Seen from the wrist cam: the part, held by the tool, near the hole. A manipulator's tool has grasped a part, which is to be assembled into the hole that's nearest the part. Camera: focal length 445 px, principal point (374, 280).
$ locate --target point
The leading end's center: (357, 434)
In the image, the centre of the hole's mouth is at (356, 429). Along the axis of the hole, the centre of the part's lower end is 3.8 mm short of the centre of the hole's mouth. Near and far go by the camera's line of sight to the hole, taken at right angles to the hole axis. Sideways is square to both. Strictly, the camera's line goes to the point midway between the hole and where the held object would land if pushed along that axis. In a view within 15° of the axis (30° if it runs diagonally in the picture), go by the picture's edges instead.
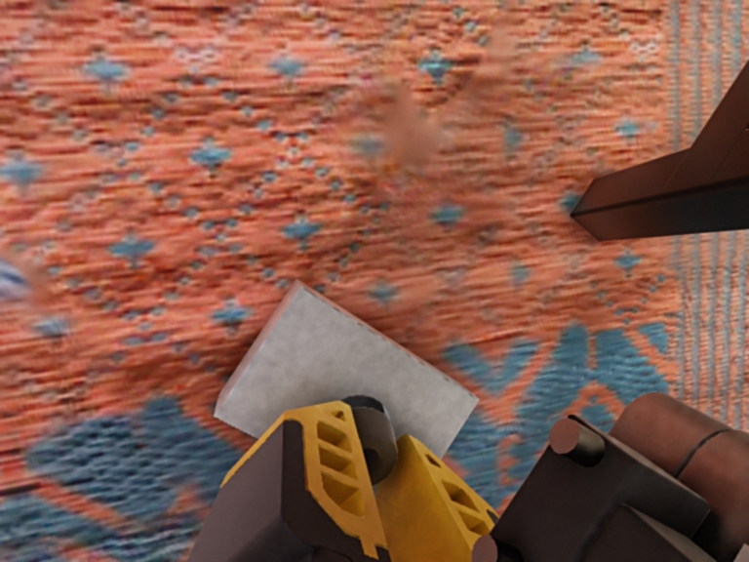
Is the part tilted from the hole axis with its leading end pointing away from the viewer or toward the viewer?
Toward
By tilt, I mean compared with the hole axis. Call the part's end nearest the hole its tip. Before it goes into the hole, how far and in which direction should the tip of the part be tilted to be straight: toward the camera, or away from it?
13° away from the camera
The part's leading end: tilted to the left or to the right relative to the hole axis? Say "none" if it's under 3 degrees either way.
Right
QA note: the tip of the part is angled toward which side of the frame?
Right
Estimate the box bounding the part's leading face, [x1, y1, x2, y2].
[321, 405, 391, 462]
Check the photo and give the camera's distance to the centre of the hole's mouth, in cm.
17.2 cm
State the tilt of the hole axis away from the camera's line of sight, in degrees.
28 degrees
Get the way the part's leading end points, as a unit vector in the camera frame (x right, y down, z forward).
[-0.21, -0.38, 0.90]
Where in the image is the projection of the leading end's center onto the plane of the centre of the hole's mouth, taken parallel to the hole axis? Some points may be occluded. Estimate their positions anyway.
(355, 430)
